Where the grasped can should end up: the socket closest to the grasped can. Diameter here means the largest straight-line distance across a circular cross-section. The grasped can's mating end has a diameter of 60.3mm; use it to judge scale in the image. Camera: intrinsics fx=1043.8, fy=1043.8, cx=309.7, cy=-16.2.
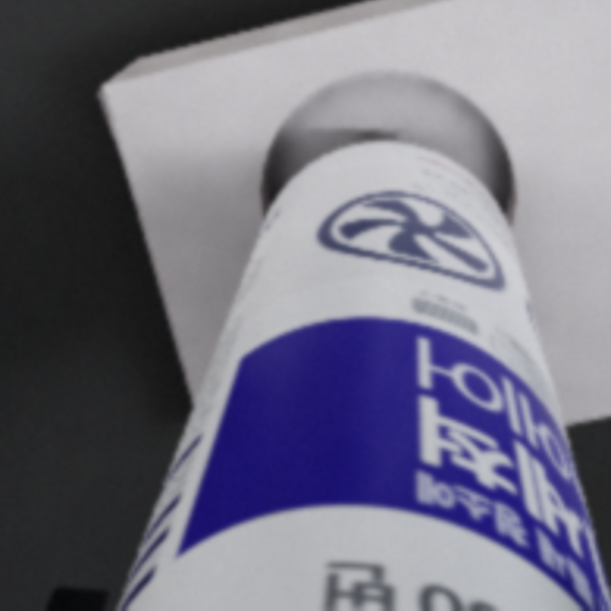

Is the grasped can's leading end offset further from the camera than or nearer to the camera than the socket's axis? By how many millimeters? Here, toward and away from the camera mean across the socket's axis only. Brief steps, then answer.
Leading end at (385, 258), socket at (387, 195)
Gap along the axis ≈ 3.7 mm
Pushed straight in, it lands at (386, 252)
Its miss has a component of 56.7 px further from the camera
Scale that way ≈ 4.0 px/mm
Offset = 56.7 / 4.0 = 14.2 mm
Answer: 14.2 mm further
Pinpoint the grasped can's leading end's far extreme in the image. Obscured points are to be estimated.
(381, 373)
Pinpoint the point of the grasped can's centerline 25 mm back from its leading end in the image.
(383, 302)
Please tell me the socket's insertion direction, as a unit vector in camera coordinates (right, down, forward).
[0.09, -0.12, 0.99]
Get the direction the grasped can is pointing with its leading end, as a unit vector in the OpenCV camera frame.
[0.09, -0.13, 0.99]
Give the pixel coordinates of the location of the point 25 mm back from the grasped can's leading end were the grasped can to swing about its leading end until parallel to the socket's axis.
(384, 301)
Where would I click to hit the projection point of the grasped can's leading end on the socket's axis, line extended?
(387, 200)
